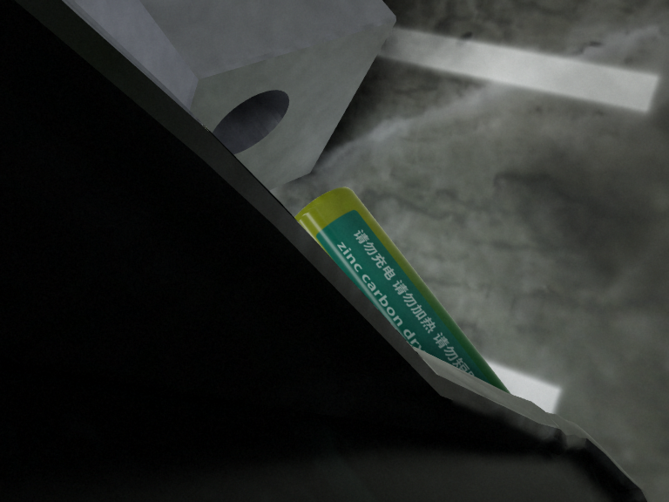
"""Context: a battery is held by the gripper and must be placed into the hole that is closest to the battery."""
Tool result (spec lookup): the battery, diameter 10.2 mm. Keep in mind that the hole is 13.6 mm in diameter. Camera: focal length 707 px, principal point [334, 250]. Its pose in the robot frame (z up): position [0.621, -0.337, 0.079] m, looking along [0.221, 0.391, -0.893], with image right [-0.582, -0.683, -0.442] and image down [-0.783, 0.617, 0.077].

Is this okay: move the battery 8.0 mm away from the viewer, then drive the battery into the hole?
Yes. It's already straight, so go ahead.
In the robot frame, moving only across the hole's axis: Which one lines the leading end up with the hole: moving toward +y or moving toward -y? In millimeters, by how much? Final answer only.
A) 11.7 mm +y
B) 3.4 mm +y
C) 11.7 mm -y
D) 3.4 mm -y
B
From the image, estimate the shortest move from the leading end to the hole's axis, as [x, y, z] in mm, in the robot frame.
[0.0, 3.4, -7.3]
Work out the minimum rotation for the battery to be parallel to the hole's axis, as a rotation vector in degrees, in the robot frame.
[0, -1, -1]
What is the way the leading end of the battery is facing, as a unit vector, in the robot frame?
[1.00, 0.02, -0.02]
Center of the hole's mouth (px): [249, 124]
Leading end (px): [316, 211]
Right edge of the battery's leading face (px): [349, 186]
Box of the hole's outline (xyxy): [208, 90, 289, 156]
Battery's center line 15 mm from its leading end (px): [388, 306]
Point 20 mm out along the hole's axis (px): [331, 234]
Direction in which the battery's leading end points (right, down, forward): [-0.58, -0.77, 0.25]
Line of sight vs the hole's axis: 65°
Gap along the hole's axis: 18.5 mm
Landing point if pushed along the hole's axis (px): [235, 102]
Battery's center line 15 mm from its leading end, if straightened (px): [388, 307]
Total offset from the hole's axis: 8.0 mm
